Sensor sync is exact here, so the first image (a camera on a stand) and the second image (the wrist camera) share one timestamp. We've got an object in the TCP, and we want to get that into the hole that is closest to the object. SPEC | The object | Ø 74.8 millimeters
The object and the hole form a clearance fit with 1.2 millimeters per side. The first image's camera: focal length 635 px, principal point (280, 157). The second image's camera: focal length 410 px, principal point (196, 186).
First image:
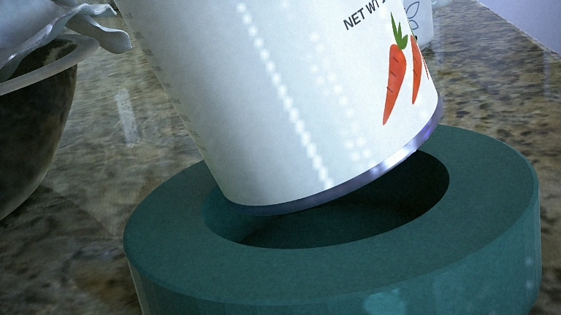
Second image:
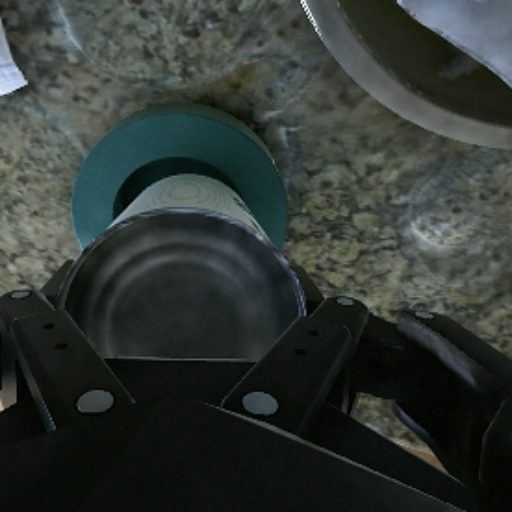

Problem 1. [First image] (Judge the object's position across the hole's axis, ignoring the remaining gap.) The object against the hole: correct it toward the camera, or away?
toward the camera
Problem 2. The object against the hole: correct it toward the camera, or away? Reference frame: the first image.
toward the camera
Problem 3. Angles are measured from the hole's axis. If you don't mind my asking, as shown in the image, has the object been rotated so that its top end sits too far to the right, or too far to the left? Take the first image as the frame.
Its top end sits 15° too far to the left.
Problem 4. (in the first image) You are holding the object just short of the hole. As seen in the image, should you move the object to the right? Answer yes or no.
No
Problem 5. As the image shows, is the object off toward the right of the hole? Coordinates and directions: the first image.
Yes
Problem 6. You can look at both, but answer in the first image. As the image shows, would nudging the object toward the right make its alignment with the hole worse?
Yes
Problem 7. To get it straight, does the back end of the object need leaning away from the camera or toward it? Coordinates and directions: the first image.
Away from the camera
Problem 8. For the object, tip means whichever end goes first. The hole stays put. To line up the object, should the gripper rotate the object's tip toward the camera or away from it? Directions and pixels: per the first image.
Rotate the tip 3° toward the camera.
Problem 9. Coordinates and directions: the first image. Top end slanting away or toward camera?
toward
